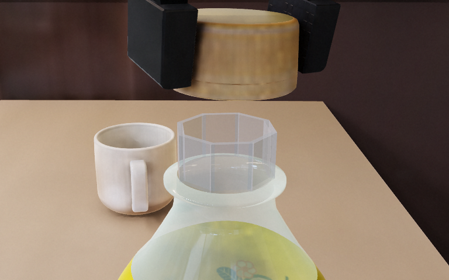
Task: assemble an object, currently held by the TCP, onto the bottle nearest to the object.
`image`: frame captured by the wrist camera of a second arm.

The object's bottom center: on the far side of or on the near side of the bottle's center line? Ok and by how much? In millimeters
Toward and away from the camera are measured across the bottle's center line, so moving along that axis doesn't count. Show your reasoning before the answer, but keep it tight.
Bottom at (231, 83), bottle at (226, 127)
Gap along the axis ≈ 11.7 mm
Pushed straight on, it lands at (230, 129)
Its miss has a component of 2.1 px to the near side
Scale that way ≈ 1.29 px/mm
Offset = 2.1 / 1.29 = 1.6 mm
Answer: near side, 1.6 mm
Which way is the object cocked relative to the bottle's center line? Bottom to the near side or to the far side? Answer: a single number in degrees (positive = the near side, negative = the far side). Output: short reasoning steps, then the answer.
If it were straight, the object would be seen about 76° from end-on
It's seen about 76° from end-on
Its rear end leans 76 - 76 = 0°
Answer: 0
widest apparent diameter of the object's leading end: 130 px
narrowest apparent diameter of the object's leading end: 32 px
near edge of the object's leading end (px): (230, 101)
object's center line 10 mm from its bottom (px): (232, 42)
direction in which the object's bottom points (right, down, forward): [-0.03, 0.94, 0.34]
